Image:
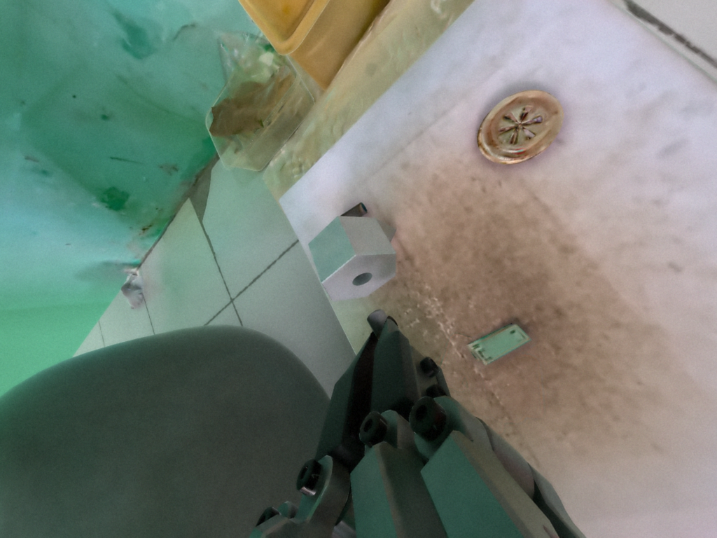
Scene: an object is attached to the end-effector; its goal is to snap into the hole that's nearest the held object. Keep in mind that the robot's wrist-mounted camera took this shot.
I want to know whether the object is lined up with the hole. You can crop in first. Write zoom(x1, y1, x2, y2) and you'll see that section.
zoom(320, 250, 420, 350)
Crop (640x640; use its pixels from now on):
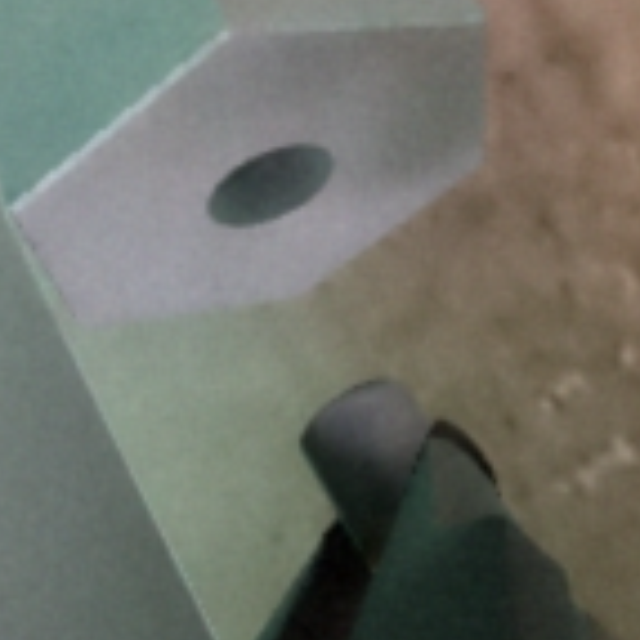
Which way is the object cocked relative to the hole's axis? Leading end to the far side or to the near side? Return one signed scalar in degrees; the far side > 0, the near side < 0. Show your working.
If it were straight, the object would be seen about 71° from end-on
It's seen about 68° from end-on
Its back end leans 71 - 68 = 3° to the near side, so its leading end points to the far side
=> 3
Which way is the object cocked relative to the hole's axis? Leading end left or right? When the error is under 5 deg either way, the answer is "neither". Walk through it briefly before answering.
Leading end at (350, 414)
10 mm back along its center line: (420, 524)
If it were straight, that would be at (404, 535)
The difference has a component of 18.9 px right
At about 13.68 px/mm, that's 18.9 / 13.68 = 1.4 mm
Its back end leans asin(1.4 / 10) = 8° that way, so its leading end points left
=> Left
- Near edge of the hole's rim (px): (257, 155)
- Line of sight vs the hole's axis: 61 deg
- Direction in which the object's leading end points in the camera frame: [-0.47, -0.68, 0.56]
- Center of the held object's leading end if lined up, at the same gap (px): (370, 402)
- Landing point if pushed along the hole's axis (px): (253, 198)
